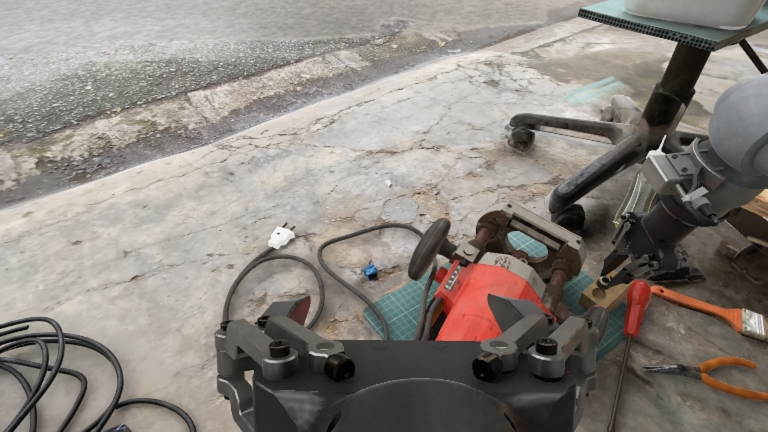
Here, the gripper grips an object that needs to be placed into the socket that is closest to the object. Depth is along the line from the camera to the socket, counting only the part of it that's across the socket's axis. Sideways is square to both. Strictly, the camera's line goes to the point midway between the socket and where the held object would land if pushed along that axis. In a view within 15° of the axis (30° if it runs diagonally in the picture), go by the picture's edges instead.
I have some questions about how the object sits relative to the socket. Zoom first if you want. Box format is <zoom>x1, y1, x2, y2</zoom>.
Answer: <zoom>550, 240, 650, 340</zoom>
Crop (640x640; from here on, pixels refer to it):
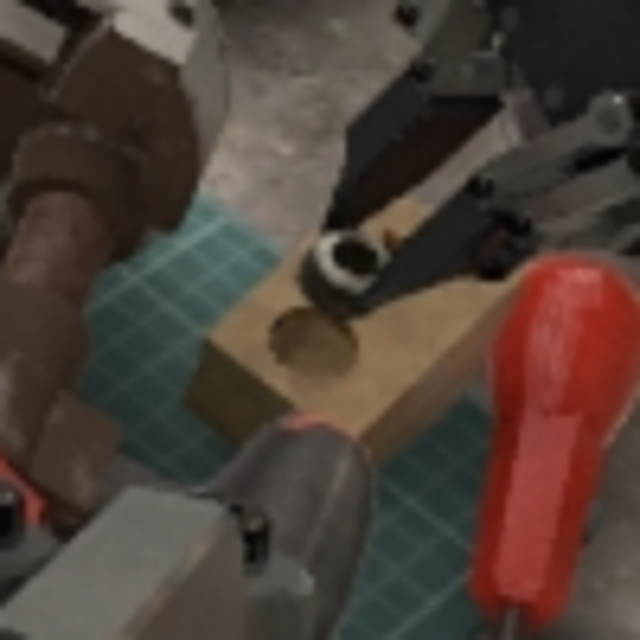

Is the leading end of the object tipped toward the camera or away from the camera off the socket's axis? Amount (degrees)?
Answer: Unclear from this view: somewhere between 34.0° toward and 2.0° toward. A closer look or another angle would help.

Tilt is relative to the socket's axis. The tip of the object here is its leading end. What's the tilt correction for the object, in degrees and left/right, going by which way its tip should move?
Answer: 9.5° right

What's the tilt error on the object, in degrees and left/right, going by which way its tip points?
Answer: 9.5° left

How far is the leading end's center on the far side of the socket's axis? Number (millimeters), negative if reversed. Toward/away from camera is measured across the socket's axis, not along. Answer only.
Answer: 1.7
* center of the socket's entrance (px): (313, 342)
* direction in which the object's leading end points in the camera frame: [0.10, 0.62, 0.78]
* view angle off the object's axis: 35.0°

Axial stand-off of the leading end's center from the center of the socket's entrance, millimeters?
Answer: Can't tell exactly at this size: roughly 3 to 80 mm. A closer look would settle it.
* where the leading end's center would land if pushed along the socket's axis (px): (325, 339)
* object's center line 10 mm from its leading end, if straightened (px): (343, 266)
